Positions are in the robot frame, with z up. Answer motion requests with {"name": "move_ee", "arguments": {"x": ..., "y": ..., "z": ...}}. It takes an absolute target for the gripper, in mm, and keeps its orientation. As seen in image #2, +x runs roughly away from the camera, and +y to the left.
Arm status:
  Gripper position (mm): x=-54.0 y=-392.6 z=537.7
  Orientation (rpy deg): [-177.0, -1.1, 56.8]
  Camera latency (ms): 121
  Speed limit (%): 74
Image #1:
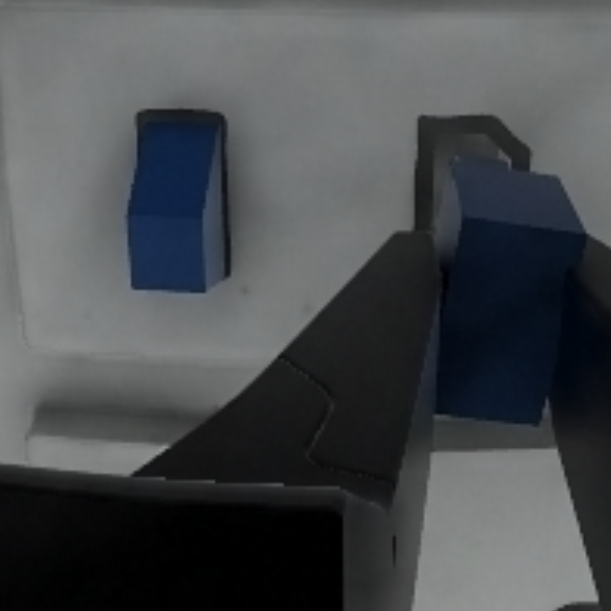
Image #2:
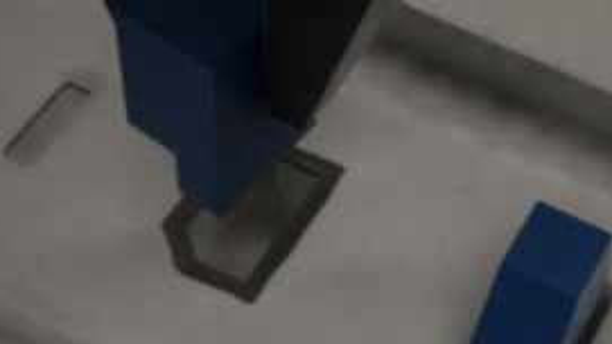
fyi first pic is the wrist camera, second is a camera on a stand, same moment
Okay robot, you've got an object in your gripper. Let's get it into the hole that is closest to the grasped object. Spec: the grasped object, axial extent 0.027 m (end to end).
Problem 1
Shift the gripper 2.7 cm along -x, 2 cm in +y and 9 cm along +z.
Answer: {"name": "move_ee", "arguments": {"x": -81.0, "y": -372.6, "z": 627.7}}
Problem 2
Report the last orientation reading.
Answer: [-177.0, -1.1, 56.8]
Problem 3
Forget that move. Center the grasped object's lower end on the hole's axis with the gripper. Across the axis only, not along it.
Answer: {"name": "move_ee", "arguments": {"x": -51.4, "y": -393.3, "z": 537.7}}
